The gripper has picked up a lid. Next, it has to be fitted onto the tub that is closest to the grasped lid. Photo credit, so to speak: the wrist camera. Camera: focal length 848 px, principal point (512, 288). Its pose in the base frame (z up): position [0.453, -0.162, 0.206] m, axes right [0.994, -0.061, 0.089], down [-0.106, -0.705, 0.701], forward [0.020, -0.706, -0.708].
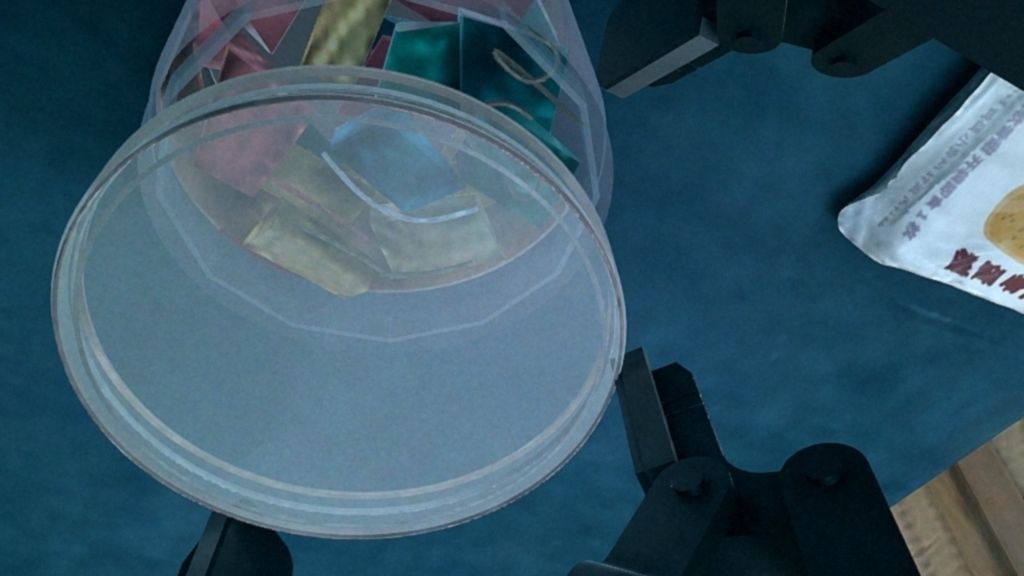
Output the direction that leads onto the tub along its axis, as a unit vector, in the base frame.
[0.00, 0.00, -1.00]

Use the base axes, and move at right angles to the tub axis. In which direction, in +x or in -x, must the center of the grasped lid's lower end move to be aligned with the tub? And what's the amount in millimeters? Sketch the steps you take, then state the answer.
Move right ≈ 4.9 mm, along [0.98, -0.21, 0.00]
Move away from the camera ≈ -5.8 mm, along [-0.21, -0.98, 0.00]
x: 4.9 × 0.98 + -5.8 × -0.21 = 6.0 mm
Final answer: +x, 6.0 mm

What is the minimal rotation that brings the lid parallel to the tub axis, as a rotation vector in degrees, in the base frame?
[9, 1, 0]

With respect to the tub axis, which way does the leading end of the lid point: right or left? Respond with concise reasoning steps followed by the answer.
Leading end at (354, 318)
10 mm back along its center line: (349, 352)
If it were straight, that would be at (352, 358)
The difference has a component of 3.0 px left
At about 5.65 px/mm, that's 3.0 / 5.65 = 0.5 mm
Its tail end leans asin(0.5 / 10) = 3° that way, so its leading end points right
Final answer: Right

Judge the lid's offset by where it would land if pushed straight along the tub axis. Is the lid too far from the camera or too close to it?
Too far from the camera, by 5.8 mm.

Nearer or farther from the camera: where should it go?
nearer

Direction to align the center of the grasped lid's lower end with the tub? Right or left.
Right

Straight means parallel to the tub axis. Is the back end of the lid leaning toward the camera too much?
Yes

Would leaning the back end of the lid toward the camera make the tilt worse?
Yes
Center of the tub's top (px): (384, 197)
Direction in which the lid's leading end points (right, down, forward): [-0.06, -0.58, 0.81]
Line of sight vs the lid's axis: 38°
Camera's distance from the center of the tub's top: 18.1 cm

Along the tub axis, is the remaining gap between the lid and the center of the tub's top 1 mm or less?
No
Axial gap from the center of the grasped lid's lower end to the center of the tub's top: 29.8 mm
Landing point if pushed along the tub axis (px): (360, 217)
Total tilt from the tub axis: 9°
